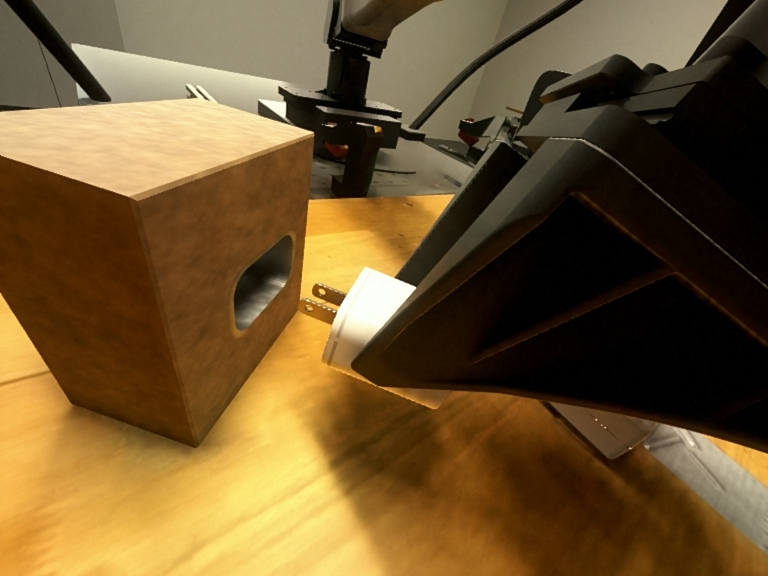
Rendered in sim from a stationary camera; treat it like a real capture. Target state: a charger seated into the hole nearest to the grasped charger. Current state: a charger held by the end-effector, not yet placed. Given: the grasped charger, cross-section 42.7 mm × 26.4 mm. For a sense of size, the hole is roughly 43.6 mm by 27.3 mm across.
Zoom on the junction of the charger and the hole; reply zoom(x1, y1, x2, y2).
zoom(160, 170, 460, 470)
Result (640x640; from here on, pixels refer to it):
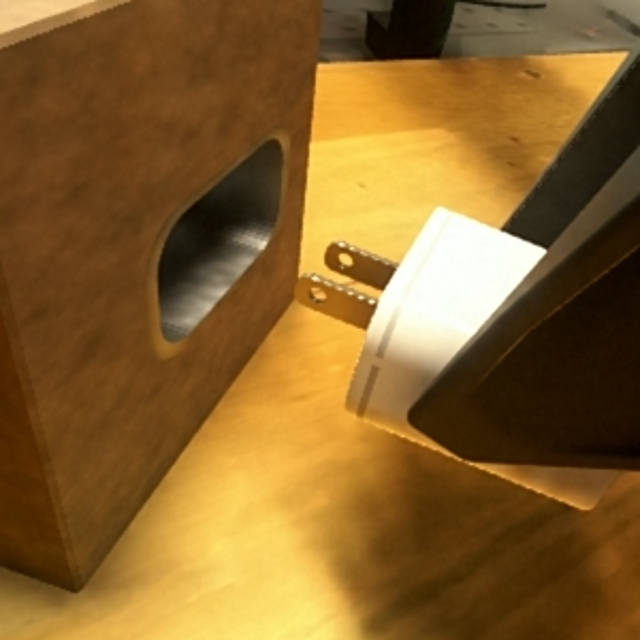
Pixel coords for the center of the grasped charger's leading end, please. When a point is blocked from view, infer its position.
(312, 267)
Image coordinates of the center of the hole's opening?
(229, 234)
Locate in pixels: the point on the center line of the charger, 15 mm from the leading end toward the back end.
(389, 298)
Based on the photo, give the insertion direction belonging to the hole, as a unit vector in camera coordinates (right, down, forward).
[-0.95, -0.31, 0.05]
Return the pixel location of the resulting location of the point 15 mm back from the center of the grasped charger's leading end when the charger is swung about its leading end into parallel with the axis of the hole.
(391, 293)
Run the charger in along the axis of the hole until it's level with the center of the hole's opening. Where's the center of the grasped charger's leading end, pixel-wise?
(215, 235)
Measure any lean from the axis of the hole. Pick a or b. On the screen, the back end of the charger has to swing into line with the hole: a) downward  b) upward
b
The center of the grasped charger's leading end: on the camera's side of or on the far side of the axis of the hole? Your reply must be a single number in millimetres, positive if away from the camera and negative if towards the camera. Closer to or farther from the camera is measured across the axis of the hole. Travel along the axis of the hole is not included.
-5.2
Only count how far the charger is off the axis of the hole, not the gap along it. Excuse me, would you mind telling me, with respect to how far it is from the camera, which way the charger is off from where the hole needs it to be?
Too near the camera
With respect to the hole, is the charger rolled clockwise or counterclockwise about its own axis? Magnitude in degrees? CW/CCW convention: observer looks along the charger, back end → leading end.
6.8° clockwise
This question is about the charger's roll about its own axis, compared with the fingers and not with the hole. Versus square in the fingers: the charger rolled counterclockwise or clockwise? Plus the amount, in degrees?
0.6° counterclockwise
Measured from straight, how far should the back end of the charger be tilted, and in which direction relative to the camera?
2.4°, toward the camera
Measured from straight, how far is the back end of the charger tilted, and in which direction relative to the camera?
2.4°, away from the camera
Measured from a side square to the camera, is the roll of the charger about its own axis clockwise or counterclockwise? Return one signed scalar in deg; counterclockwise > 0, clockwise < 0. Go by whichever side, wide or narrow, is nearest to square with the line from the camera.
35.6
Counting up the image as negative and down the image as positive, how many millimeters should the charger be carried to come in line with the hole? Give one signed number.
-1.0 mm
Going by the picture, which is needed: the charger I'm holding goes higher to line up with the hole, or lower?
higher
